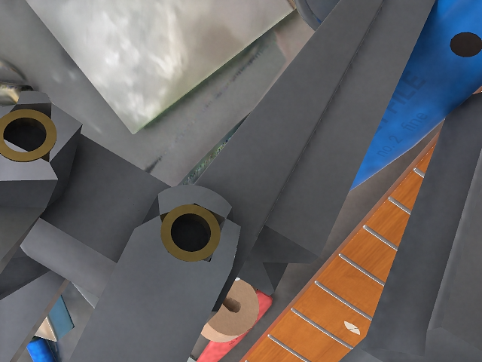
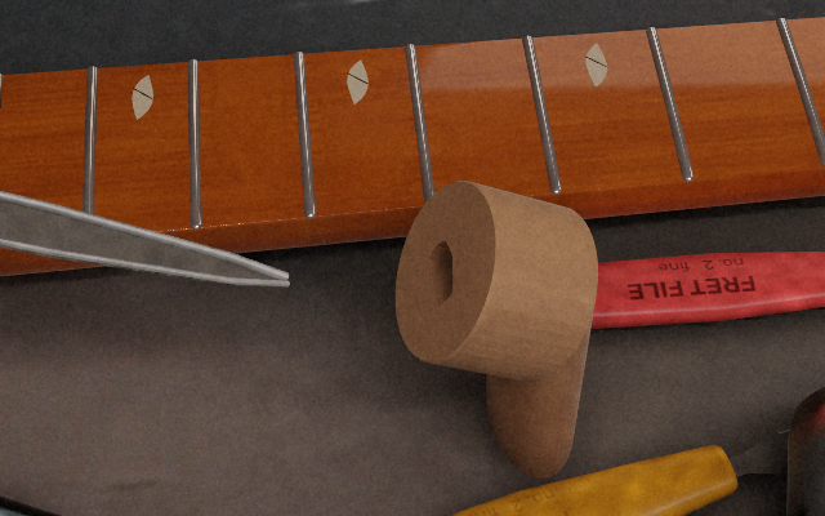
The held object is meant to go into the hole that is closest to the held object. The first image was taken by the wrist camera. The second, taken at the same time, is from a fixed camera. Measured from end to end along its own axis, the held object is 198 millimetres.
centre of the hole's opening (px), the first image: [230, 304]
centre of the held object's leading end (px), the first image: [235, 279]
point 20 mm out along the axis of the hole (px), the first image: [241, 296]
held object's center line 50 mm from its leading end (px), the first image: [261, 251]
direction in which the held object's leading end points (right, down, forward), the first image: [-0.23, 0.41, 0.88]
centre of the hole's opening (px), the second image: [443, 270]
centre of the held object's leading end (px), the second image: [287, 280]
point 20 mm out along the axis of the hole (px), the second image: [348, 249]
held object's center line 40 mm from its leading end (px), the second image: [69, 231]
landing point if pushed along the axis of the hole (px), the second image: [445, 313]
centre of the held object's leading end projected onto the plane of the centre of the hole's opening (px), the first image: [219, 294]

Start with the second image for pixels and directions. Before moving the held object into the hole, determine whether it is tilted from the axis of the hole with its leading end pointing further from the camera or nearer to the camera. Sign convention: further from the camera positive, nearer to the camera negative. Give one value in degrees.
4

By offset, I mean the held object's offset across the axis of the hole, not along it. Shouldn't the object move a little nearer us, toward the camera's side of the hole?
No

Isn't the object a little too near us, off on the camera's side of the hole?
Yes

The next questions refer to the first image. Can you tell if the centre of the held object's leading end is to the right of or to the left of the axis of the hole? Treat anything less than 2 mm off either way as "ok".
left

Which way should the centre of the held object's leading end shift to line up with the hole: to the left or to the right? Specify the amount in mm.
right, 6.7 mm

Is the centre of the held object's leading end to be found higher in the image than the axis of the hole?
yes
